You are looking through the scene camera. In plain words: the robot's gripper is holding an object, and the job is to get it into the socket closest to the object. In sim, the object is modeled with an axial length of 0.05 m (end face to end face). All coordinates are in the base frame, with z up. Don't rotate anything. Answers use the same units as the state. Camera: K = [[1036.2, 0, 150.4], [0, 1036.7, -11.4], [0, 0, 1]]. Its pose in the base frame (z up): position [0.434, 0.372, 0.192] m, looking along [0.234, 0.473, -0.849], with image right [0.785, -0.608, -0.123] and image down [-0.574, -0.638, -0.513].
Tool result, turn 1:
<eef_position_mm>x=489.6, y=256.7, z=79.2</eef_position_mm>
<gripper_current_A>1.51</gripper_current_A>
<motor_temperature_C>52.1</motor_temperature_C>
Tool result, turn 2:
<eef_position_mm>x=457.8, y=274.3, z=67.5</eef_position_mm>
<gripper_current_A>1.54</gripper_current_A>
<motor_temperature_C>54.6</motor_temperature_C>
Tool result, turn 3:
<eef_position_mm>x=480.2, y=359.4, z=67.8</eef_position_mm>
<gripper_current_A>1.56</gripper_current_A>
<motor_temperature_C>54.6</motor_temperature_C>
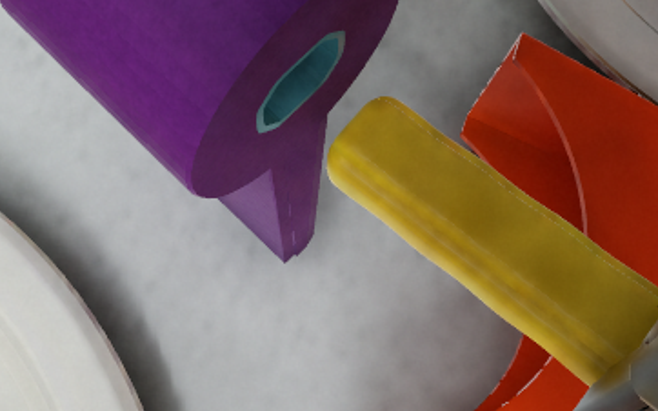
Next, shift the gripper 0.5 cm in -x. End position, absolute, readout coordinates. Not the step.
x=475.2, y=359.4, z=67.8
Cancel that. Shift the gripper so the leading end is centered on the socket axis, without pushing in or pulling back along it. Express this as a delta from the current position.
x=-0.1, y=0.0, z=2.3
